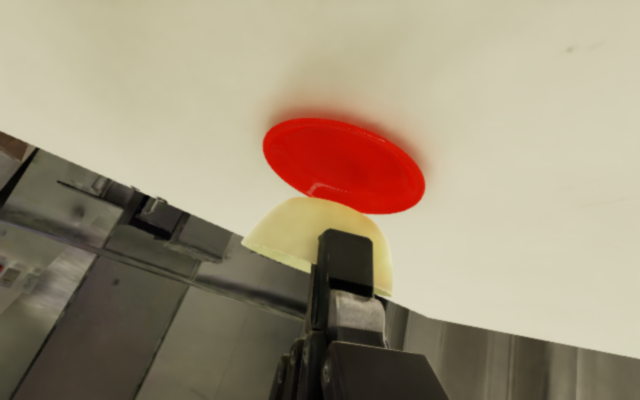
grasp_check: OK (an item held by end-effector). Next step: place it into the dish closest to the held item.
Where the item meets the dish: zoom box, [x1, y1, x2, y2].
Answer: [190, 30, 500, 340]
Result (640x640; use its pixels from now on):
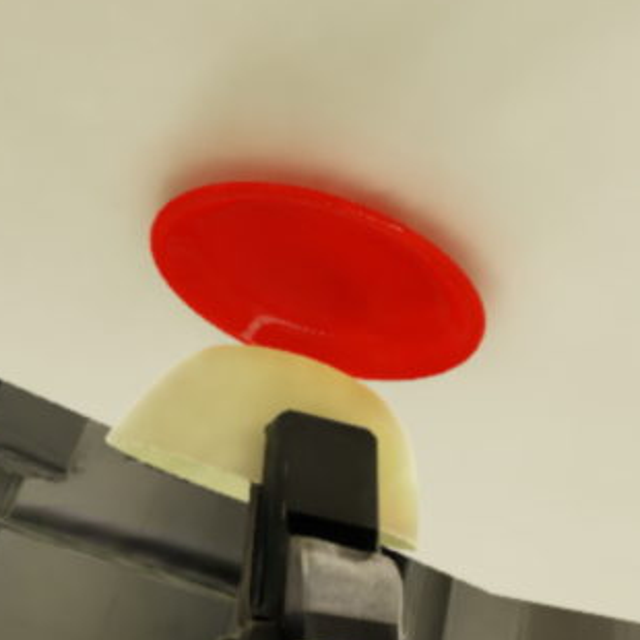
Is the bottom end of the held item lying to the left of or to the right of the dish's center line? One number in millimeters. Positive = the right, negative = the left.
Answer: 4.9
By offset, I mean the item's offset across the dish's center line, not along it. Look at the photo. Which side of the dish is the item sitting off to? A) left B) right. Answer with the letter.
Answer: B
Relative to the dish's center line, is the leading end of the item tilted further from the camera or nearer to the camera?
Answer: Nearer
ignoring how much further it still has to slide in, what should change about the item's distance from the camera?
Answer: make it farther
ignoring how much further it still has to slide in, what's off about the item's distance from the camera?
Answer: it's too close
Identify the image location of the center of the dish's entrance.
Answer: (306, 300)
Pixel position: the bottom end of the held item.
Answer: (301, 371)
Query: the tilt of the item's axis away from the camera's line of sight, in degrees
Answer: 74
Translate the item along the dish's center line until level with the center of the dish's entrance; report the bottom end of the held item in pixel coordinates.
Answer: (325, 299)
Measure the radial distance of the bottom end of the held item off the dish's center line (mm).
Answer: 6.2
